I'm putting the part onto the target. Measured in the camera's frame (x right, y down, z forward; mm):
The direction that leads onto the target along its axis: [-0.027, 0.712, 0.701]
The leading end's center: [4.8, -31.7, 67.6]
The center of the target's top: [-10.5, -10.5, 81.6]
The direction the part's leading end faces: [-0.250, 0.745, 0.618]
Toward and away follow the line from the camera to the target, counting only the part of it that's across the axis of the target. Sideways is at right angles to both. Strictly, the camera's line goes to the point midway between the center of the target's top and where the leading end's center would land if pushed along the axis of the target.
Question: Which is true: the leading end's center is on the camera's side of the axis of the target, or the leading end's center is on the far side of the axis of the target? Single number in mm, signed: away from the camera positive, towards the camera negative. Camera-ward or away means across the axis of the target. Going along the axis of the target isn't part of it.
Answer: +4.5
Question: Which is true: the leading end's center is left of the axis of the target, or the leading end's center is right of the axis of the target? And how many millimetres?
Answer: 14.8 mm right
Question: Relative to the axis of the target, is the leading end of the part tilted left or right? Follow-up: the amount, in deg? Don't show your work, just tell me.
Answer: 13.1° left
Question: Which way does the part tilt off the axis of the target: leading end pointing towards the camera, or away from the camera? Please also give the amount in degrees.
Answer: 4.5° towards
